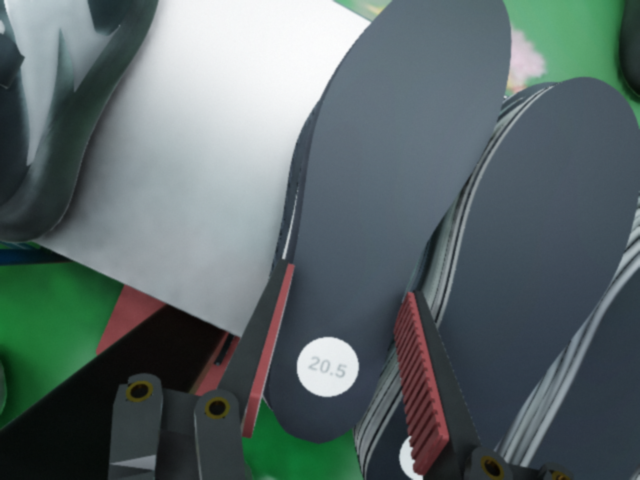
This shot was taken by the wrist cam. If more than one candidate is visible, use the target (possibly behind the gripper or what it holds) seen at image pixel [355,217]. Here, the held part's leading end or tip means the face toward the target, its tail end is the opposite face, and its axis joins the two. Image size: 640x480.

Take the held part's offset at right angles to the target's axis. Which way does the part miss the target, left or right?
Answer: right
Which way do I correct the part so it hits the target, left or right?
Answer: left
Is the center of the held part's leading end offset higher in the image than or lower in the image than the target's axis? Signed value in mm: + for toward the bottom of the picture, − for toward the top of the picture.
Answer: 0
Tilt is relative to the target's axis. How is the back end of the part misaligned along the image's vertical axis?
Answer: Tilted up
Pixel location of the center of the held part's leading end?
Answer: (364, 218)
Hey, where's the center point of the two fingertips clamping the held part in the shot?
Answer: (345, 293)
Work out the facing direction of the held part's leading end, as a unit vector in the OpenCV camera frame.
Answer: [-0.01, -0.12, 0.99]
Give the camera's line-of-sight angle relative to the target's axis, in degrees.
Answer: 8 degrees
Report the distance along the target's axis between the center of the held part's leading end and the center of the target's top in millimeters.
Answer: Unclear from nearly end-on: probably 0 to 13 mm. A look from the side would help.
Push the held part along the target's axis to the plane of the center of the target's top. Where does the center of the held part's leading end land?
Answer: (363, 217)
